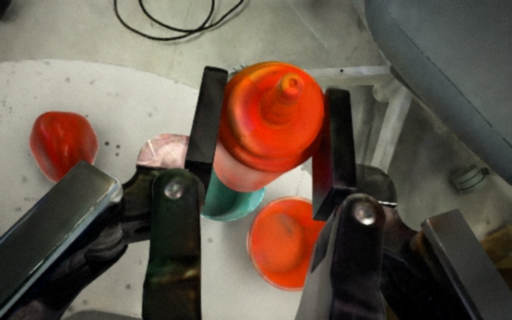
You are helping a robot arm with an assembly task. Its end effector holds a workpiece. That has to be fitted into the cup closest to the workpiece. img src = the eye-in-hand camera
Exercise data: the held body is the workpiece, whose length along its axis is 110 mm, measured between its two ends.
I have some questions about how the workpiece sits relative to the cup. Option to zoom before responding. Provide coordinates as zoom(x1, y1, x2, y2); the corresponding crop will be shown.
zoom(90, 30, 350, 290)
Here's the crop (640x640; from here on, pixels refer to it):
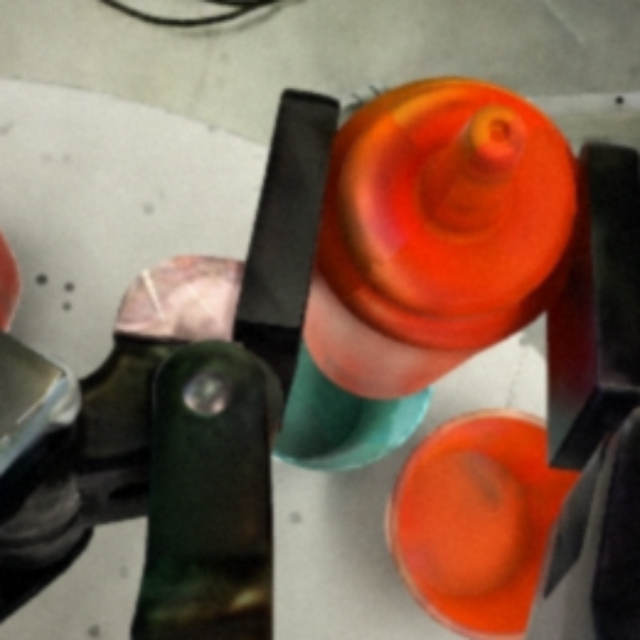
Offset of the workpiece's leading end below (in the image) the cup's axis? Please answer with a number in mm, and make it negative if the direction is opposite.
-6.8
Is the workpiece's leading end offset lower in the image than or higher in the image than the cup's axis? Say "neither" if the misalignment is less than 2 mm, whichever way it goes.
higher
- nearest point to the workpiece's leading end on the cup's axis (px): (346, 348)
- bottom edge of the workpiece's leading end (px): (382, 399)
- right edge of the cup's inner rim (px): (430, 368)
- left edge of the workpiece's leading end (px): (301, 314)
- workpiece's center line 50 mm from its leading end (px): (418, 291)
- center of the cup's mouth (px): (330, 365)
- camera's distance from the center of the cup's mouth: 22.5 cm
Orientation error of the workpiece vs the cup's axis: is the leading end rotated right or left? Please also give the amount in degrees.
right, 5 degrees
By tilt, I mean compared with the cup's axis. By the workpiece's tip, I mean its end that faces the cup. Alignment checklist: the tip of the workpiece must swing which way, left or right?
left
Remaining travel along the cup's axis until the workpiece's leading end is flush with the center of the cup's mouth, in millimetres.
Unclear from nearly end-on: probably 14 to 38 mm. A side view would help.
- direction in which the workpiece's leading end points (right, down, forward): [-0.13, 0.08, 0.99]
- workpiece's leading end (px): (384, 317)
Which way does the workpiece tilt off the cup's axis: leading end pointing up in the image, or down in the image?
up
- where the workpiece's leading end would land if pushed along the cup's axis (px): (365, 337)
